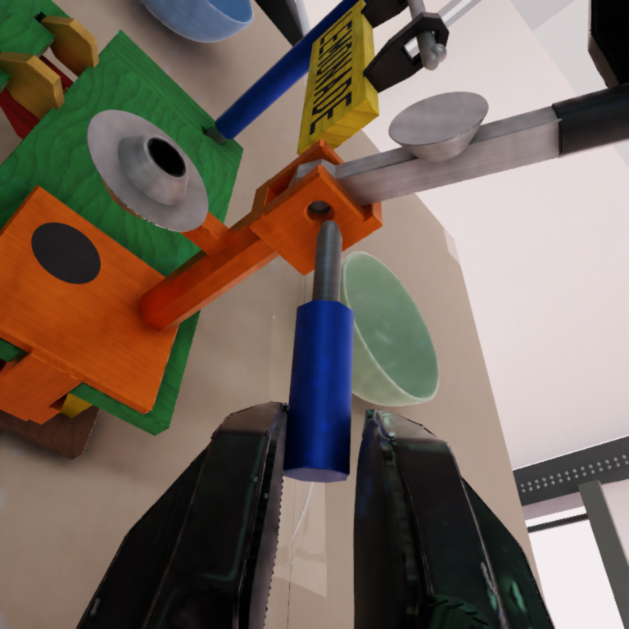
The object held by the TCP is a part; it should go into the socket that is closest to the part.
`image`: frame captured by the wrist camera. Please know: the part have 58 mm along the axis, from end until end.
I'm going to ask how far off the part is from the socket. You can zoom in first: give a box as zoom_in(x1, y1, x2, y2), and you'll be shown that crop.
zoom_in(220, 120, 470, 370)
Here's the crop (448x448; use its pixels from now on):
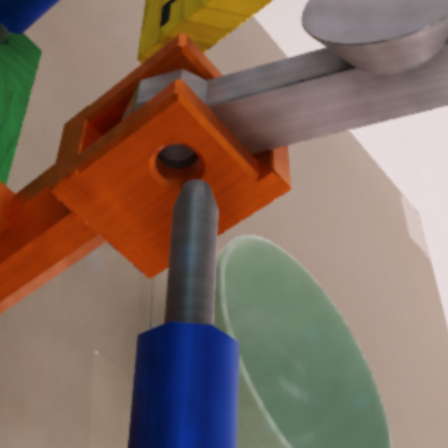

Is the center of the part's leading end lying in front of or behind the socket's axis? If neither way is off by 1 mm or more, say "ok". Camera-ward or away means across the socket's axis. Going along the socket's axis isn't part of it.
in front

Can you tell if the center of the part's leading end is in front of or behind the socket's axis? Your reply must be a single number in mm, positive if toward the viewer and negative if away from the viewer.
5.4

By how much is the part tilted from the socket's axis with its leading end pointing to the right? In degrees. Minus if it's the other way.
0

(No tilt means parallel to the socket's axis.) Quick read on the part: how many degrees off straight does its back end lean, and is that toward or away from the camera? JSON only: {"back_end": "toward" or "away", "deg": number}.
{"back_end": "away", "deg": 14}
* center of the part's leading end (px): [196, 186]
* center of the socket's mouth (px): [177, 165]
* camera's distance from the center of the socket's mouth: 13.7 cm
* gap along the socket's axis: 11.9 mm
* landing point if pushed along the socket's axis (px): [199, 135]
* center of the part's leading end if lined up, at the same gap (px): [173, 217]
